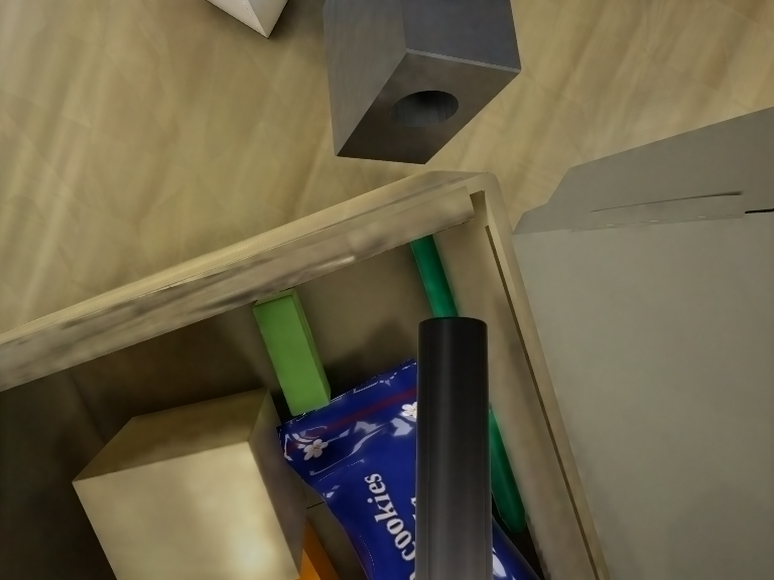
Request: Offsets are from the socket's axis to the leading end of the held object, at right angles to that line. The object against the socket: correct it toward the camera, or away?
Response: away
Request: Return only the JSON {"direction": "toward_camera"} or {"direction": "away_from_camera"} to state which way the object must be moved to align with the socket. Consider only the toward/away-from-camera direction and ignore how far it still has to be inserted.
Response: {"direction": "away_from_camera"}
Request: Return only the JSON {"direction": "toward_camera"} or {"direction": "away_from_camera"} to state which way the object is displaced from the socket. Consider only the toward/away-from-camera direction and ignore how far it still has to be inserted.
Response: {"direction": "toward_camera"}
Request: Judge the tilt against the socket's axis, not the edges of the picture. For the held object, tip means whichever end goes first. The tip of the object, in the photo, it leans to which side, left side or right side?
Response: right
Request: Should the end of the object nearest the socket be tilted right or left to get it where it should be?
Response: left
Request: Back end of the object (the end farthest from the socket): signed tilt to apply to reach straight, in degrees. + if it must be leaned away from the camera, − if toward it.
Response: 4°
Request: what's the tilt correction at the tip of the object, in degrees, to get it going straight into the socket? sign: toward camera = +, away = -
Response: +4°
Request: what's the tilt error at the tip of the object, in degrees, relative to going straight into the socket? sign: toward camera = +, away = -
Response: -4°
